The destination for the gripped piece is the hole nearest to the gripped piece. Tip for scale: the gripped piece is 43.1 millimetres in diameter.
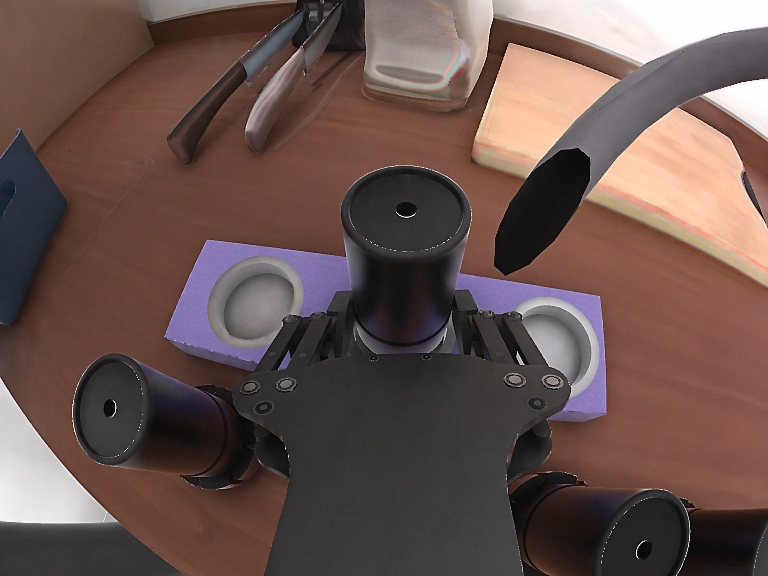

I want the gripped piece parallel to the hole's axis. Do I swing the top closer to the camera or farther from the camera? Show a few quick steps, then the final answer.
Lower end at (401, 318)
50 mm back along its center line: (404, 255)
If it were straight, that would be at (404, 261)
The difference has a component of 6.6 px farther from the camera
At about 2.38 px/mm, that's 6.6 / 2.38 = 2.8 mm
Its top leans asin(2.8 / 50) = 3° that way, so its lower end points closer to the camera
Answer: closer

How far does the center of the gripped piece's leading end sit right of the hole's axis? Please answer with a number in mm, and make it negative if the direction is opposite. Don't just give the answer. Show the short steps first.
Lower end at (401, 318), hole at (399, 324)
Gap along the axis ≈ 7.1 mm
Pushed straight in, it lands at (401, 324)
Its miss has a component of 1.3 px right
Scale that way ≈ 2.03 px/mm
Offset = 1.3 / 2.03 = 0.6 mm
Answer: 0.6

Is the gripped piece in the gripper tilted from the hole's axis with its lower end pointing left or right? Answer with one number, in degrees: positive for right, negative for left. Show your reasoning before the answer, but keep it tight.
Lower end at (401, 318)
50 mm back along its center line: (404, 255)
If it were straight, that would be at (404, 261)
The difference has a component of 0.1 px right
At about 2.84 px/mm, that's 0.1 / 2.84 = 0.0 mm
Its top leans asin(0.0 / 50) = 0° that way
Answer: 0
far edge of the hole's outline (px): (401, 283)
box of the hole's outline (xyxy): [353, 283, 446, 369]
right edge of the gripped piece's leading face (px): (446, 320)
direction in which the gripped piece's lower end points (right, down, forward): [0.02, 0.52, 0.85]
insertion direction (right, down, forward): [0.03, 0.48, 0.88]
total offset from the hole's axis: 0.7 mm
